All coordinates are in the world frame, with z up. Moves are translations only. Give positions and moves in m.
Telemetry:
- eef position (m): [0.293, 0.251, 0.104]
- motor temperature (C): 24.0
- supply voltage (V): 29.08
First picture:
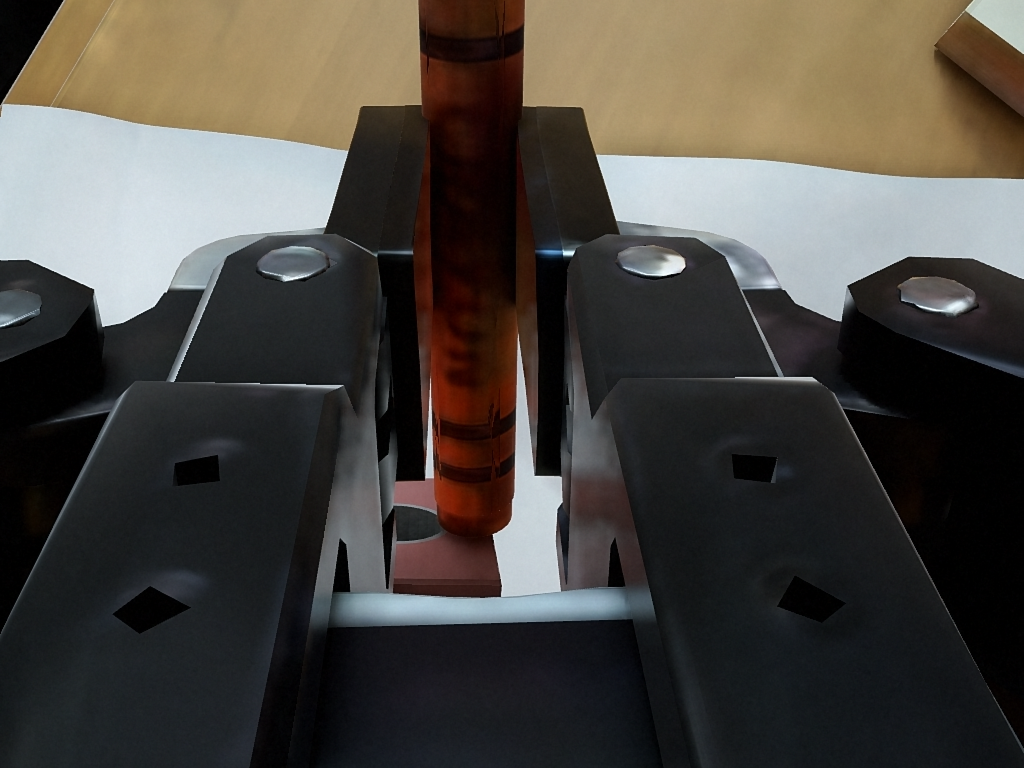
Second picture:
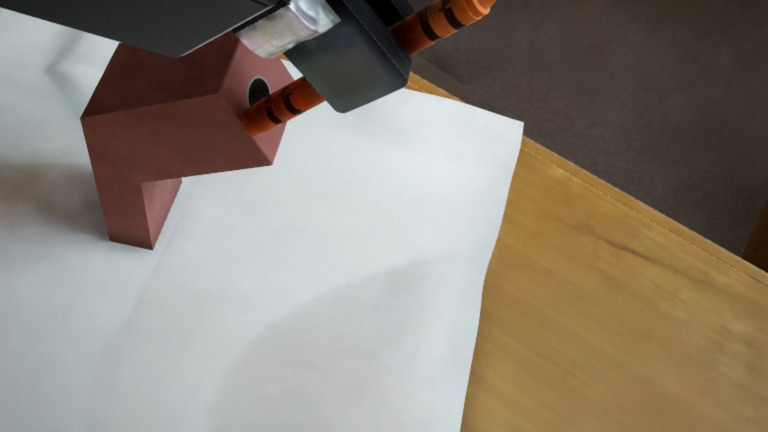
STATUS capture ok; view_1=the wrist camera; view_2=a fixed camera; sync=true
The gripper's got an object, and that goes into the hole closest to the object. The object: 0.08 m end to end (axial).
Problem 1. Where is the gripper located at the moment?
[0.293, 0.251, 0.104]
